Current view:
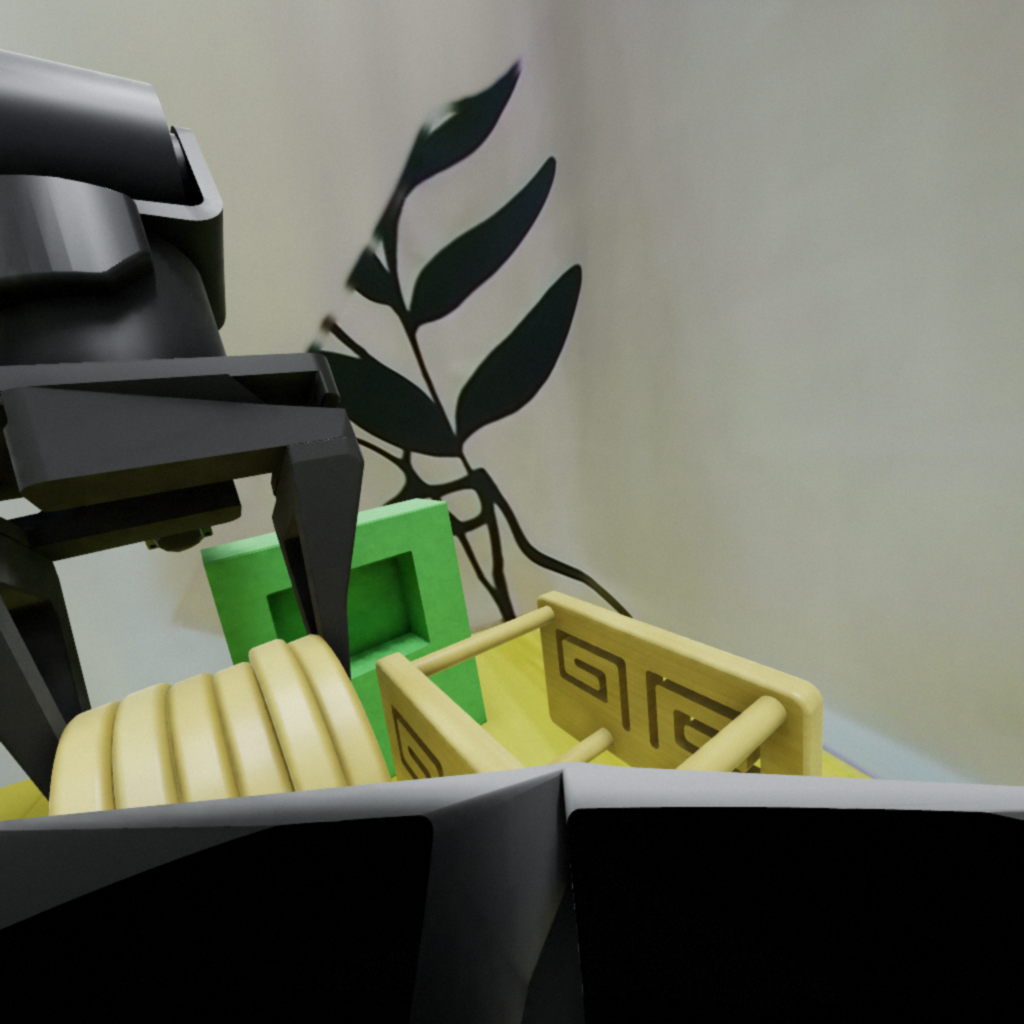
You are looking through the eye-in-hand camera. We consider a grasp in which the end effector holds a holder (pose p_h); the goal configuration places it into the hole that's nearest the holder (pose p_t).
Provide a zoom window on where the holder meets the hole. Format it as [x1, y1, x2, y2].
[260, 430, 810, 980]
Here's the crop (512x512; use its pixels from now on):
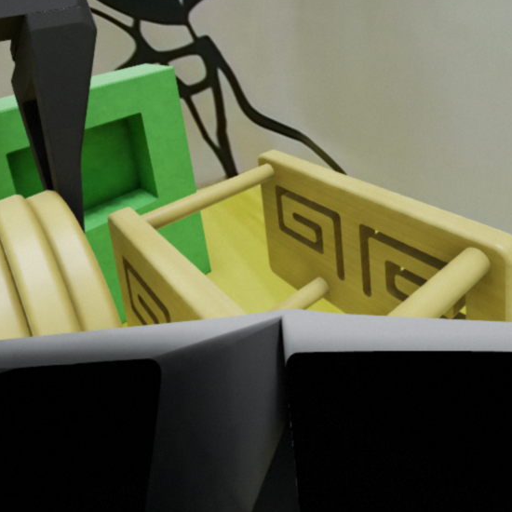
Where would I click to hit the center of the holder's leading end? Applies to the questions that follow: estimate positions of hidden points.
[206, 241]
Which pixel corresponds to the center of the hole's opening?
[90, 179]
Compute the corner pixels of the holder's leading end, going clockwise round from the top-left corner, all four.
[105, 214], [270, 149], [282, 261], [131, 351]
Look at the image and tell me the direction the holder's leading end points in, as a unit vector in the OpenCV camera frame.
[-0.58, -0.09, 0.81]
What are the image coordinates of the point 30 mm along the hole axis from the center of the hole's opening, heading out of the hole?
[107, 193]
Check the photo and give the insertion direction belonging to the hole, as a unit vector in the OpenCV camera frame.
[-0.58, -0.07, 0.81]
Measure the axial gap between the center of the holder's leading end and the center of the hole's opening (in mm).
104.8
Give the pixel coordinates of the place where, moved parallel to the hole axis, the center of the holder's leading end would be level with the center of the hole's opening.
[118, 177]
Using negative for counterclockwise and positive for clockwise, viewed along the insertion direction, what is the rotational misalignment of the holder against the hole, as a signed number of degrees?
+2°
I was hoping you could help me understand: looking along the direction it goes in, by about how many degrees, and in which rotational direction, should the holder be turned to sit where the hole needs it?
2° counterclockwise
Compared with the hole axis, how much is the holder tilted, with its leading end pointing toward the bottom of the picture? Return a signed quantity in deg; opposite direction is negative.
-1
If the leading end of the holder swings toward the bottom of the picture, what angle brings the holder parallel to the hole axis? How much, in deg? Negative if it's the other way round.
+1
